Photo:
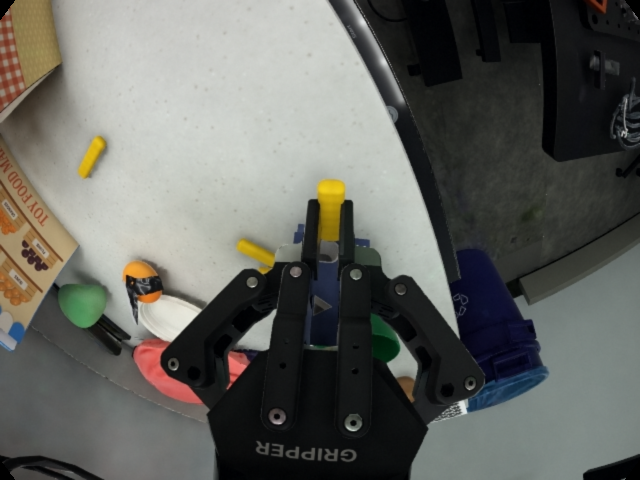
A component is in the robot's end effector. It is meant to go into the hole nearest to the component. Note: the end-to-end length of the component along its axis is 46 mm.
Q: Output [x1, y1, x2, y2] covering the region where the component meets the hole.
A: [280, 170, 390, 280]
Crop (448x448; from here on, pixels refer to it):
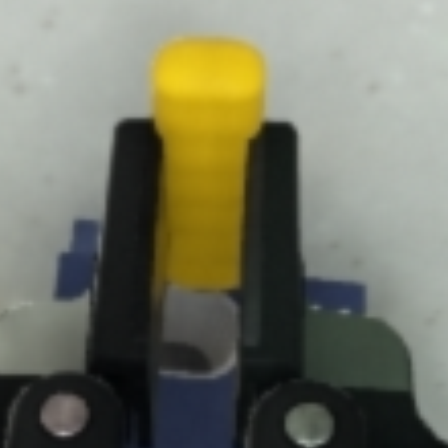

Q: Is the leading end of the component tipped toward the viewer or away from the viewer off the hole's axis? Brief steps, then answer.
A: If it were straight, the component would be seen about 22° from end-on
It's seen about 34° from end-on
Its tail end leans 34 - 22 = 12° away from the viewer, so its leading end points toward the viewer
=> Toward

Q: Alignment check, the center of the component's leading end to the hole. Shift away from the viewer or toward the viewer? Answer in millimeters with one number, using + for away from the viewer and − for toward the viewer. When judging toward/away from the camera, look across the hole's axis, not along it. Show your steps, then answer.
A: Leading end at [205, 271], hole at [180, 330]
Gap along the axis ≈ 3.7 mm
Pushed straight in, it lands at [202, 280]
Its miss has a component of 54.6 px away from the viewer
Scale that way ≈ 6.21 px/mm
Offset = 54.6 / 6.21 = 8.8 mm
=> -8.8

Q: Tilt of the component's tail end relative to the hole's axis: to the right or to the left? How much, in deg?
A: 10° left

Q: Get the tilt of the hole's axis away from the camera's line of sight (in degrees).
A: 18

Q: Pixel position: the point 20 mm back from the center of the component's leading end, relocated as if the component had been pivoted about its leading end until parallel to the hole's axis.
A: [225, 219]
